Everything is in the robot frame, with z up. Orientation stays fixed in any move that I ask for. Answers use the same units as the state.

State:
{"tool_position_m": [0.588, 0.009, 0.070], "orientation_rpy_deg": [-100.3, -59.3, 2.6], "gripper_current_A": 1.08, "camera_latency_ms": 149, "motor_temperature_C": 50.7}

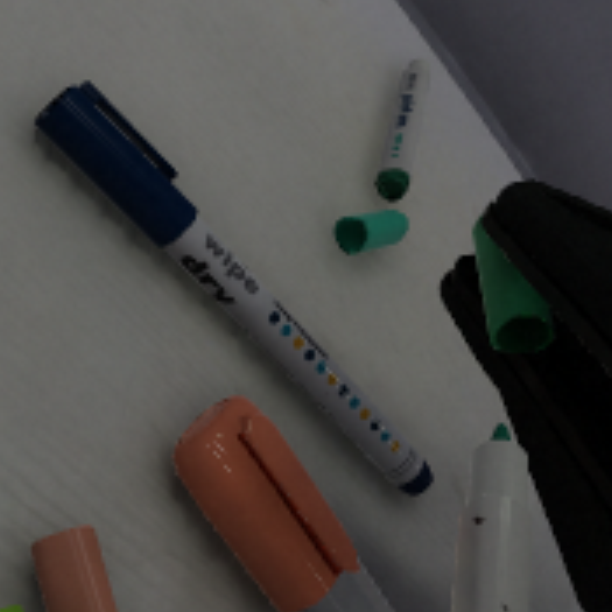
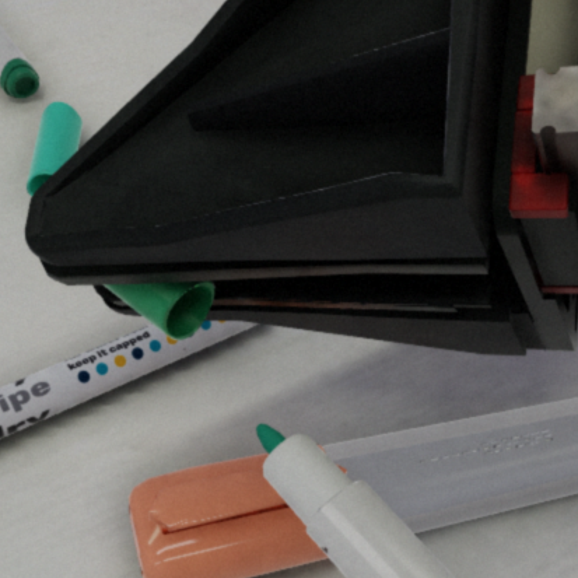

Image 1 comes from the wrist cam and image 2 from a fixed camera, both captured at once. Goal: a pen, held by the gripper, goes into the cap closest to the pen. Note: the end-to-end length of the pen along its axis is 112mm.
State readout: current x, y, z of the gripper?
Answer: [0.588, 0.009, 0.070]
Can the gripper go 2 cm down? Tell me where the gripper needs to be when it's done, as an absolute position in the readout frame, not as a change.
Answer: [0.588, 0.009, 0.050]
